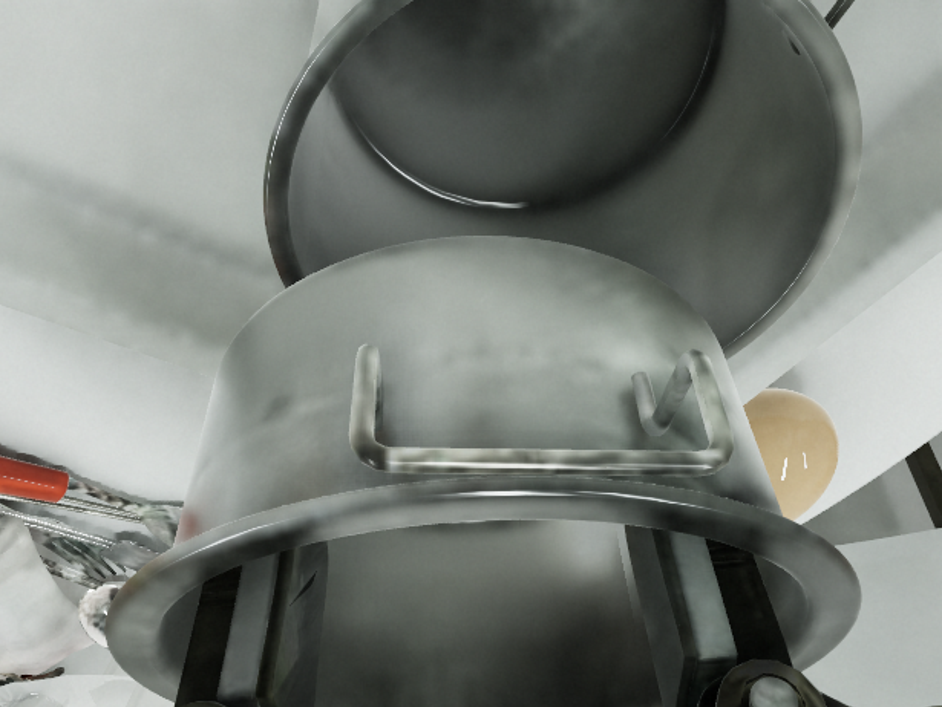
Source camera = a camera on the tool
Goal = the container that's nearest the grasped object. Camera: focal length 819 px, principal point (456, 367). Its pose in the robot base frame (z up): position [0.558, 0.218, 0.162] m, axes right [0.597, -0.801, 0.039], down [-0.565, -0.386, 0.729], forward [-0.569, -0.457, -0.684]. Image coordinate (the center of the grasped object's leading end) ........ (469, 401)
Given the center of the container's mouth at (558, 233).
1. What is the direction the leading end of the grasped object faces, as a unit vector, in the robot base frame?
[0.09, 0.06, -0.99]
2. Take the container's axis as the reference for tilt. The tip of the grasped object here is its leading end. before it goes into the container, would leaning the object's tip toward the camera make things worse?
yes
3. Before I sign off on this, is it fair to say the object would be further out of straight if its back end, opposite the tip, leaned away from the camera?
Yes
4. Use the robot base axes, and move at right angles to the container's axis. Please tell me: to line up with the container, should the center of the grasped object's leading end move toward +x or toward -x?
+x
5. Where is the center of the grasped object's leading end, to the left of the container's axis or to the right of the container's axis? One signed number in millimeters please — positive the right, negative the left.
-18.5
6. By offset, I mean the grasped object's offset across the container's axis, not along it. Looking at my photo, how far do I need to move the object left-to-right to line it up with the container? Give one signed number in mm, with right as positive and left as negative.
+18.5 mm
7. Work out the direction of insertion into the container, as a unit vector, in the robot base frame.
[0.00, 0.00, -1.00]
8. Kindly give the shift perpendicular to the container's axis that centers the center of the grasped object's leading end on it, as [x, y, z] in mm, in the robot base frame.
[29.0, 2.6, 0.0]
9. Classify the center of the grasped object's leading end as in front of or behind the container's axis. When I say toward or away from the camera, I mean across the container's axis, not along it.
behind
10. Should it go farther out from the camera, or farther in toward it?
Farther in toward the camera, 22.5 mm.
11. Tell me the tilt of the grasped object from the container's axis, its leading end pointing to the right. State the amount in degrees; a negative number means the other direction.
1.1
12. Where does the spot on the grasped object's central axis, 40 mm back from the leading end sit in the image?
(481, 627)
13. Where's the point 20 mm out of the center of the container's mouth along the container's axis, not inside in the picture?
(575, 316)
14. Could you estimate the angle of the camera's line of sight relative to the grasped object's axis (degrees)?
55.7°
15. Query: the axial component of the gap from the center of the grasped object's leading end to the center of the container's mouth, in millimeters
14.7 mm
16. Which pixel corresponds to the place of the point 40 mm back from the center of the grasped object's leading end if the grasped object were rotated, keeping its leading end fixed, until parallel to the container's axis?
(483, 615)
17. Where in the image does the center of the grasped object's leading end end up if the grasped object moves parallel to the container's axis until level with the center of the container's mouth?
(465, 342)
